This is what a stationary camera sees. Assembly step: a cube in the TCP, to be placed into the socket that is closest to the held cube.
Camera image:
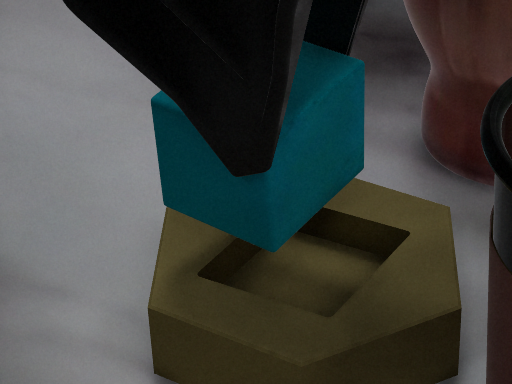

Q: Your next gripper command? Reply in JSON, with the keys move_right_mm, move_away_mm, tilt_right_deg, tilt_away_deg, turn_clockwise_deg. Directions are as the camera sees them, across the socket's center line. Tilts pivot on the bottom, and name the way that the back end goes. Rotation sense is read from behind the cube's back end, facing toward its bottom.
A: {"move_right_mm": 11.3, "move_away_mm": -5.0, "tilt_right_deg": 3, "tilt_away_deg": 8, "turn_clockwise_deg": -6}
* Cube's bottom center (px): (264, 188)
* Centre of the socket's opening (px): (305, 253)
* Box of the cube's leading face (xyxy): [162, 123, 366, 260]
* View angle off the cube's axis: 49°
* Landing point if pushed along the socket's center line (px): (266, 244)
